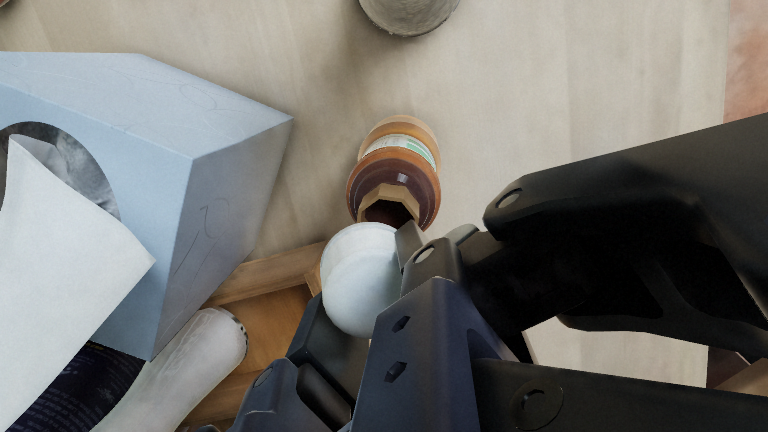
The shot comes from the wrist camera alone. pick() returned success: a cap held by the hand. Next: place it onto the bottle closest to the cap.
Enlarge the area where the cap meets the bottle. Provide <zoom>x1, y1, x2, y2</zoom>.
<zoom>310, 150, 480, 320</zoom>
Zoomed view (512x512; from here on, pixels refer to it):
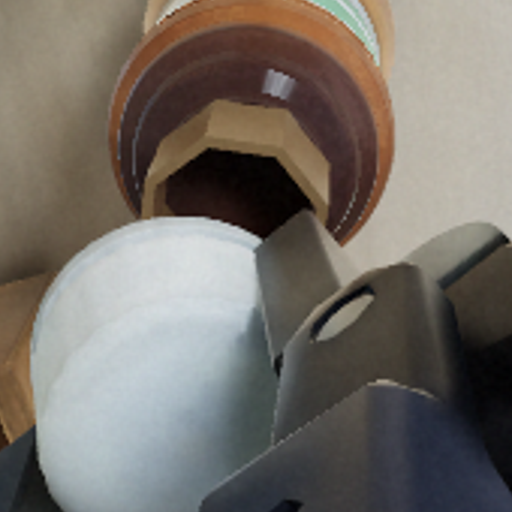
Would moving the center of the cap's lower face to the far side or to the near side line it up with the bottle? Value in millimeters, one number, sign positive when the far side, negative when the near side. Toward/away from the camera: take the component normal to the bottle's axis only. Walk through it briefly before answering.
Leading end at (176, 351), bottle at (231, 228)
Gap along the axis ≈ 28.6 mm
Pushed straight on, it lands at (203, 246)
Its miss has a component of 23.8 px to the far side
Scale that way ≈ 7.38 px/mm
Offset = 23.8 / 7.38 = 3.2 mm
Final answer: -3.2
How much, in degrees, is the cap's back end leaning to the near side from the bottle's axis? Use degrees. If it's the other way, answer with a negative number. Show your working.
Leading end at (176, 351)
10 mm back along its center line: (184, 396)
If it were straight, that would be at (163, 399)
The difference has a component of 5.8 px to the near side
At about 9.07 px/mm, that's 5.8 / 9.07 = 0.6 mm
Its back end leans asin(0.6 / 10) = 3° that way, so its leading end points to the far side
Final answer: 3
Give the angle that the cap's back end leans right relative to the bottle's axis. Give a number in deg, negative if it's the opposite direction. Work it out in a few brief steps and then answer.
Leading end at (176, 351)
10 mm back along its center line: (184, 396)
If it were straight, that would be at (163, 399)
The difference has a component of 19.3 px right
At about 10.36 px/mm, that's 19.3 / 10.36 = 1.9 mm
Its back end leans asin(1.9 / 10) = 11° that way, so its leading end points left
Final answer: 11
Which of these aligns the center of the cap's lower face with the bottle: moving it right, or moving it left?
Right
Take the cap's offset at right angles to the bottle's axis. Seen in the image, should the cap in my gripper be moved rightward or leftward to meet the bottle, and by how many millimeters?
Rightward, 2.9 mm
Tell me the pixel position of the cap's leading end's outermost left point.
(32, 329)
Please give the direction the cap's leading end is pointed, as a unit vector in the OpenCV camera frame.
[-0.11, -0.32, 0.94]
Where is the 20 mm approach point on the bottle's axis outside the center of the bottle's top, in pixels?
(217, 295)
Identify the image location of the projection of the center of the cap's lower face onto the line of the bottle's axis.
(210, 330)
